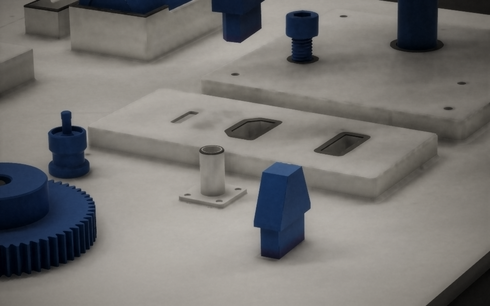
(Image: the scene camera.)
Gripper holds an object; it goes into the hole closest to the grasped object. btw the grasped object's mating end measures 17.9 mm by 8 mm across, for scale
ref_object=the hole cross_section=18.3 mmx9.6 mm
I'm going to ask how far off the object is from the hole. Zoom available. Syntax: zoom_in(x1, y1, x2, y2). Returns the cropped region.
zoom_in(140, 0, 330, 190)
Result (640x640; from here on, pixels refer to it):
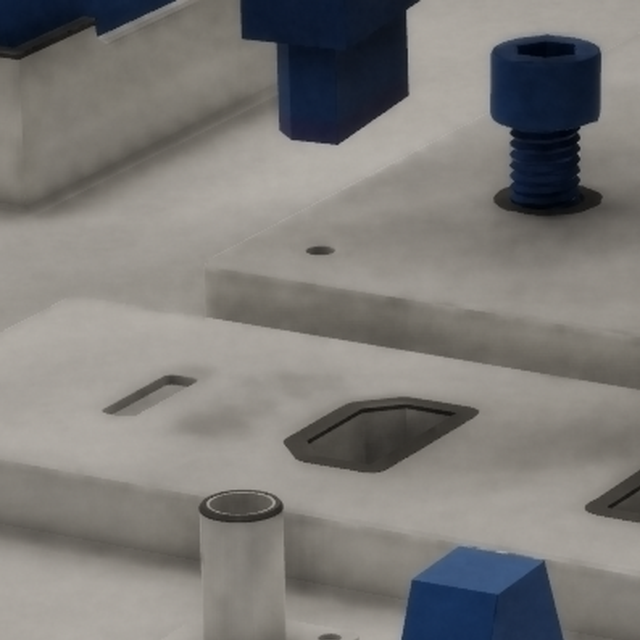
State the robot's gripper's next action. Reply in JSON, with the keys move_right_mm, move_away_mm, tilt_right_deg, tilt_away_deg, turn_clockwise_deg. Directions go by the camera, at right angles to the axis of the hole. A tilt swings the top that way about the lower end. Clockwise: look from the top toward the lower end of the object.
{"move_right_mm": 2.9, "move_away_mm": -3.3, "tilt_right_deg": 0, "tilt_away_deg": 1, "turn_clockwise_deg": 4}
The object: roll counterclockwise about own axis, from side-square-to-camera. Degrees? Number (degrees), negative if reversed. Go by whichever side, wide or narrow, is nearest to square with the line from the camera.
-25
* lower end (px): x=339, y=117
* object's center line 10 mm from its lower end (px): x=337, y=25
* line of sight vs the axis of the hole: 71 degrees
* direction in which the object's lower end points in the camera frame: [0.02, 0.93, 0.37]
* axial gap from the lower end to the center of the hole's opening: 33.8 mm
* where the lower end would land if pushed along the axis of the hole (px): x=346, y=422
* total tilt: 1 degree
